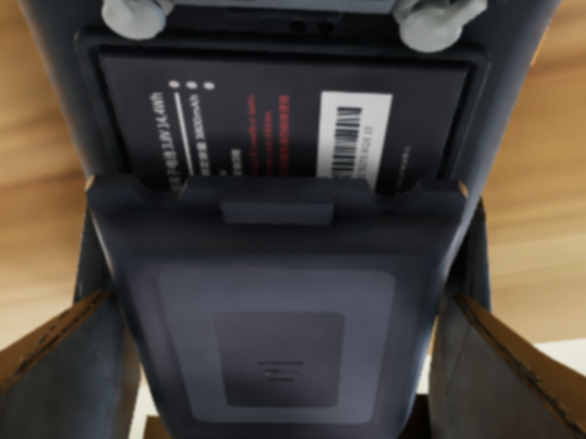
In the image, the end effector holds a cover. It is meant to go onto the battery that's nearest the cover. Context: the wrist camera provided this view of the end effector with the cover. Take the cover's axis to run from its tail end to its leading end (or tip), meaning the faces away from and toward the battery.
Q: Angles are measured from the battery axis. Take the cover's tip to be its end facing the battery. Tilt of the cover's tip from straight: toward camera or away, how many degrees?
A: Away, 9°
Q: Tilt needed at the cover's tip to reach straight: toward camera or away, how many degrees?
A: Toward, 9°
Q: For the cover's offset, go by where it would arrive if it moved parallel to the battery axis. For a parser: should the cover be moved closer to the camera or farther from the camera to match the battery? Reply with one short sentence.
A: It should be moved closer to the camera.
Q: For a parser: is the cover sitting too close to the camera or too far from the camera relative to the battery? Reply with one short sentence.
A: It is too far from the camera.
